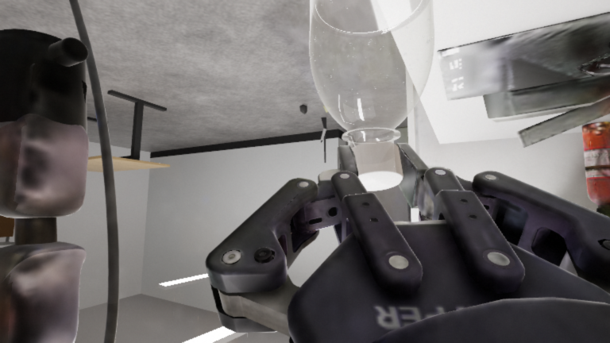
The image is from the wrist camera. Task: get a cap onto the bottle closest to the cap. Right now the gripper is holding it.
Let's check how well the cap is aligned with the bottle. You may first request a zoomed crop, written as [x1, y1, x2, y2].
[320, 100, 430, 210]
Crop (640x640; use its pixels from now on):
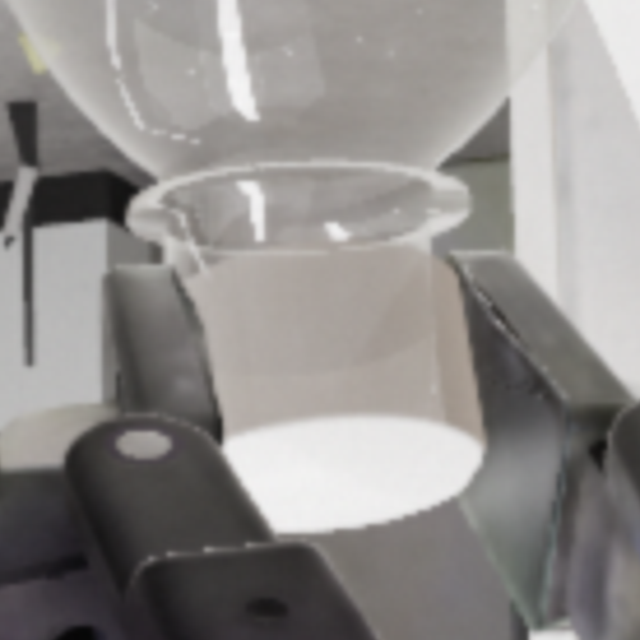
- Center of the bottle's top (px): (294, 224)
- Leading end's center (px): (305, 313)
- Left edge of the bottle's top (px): (127, 231)
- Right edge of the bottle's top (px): (470, 218)
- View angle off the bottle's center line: 77°
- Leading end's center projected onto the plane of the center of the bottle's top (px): (304, 224)
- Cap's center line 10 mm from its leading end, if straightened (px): (307, 413)

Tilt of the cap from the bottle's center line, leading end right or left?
Left

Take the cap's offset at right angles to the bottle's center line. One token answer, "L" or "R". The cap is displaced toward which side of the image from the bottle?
R

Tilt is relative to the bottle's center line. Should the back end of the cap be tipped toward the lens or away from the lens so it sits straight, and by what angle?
Away from the lens, 16°

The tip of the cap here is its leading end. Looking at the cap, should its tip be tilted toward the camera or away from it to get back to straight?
toward
